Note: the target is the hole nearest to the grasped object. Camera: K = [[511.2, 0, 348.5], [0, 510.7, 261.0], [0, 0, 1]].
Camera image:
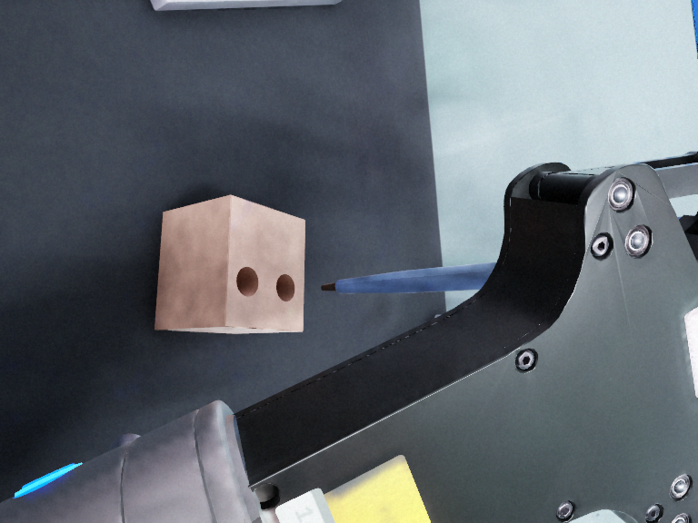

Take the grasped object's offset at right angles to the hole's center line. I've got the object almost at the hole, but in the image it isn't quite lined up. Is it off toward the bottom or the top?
bottom
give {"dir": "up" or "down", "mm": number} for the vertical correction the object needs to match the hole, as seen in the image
{"dir": "up", "mm": 1.6}
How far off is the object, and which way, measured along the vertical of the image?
1.6 mm toward the bottom
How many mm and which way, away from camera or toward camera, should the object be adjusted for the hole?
2.4 mm toward the camera.
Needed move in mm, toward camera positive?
2.4 mm
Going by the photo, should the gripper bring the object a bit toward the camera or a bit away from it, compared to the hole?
A bit toward the camera, 2.4 mm.
